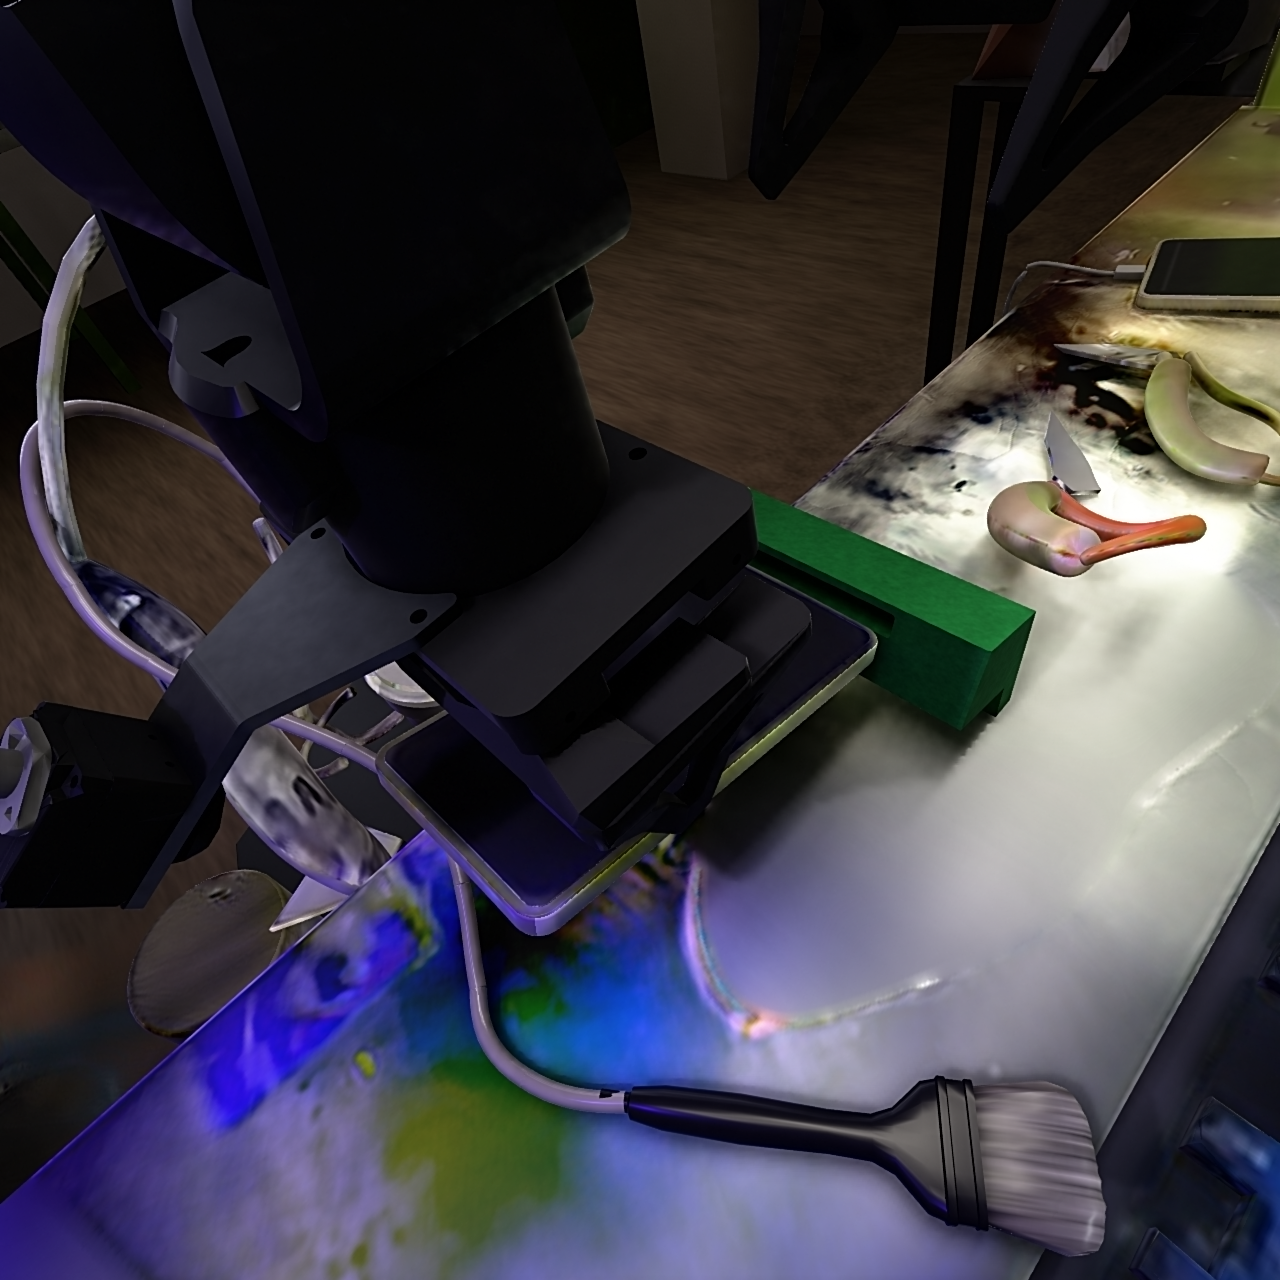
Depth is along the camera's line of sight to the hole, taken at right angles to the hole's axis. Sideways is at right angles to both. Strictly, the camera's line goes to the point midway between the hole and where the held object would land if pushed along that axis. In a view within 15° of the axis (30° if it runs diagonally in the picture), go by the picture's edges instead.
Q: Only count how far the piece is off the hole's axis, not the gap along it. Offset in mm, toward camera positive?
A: -5 mm

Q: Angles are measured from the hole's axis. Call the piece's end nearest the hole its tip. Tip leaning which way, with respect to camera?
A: Toward the camera.

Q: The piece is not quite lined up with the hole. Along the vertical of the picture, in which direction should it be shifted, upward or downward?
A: Upward

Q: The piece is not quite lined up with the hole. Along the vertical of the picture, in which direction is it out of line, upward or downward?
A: Downward

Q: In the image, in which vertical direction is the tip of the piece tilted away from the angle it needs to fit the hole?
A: Up
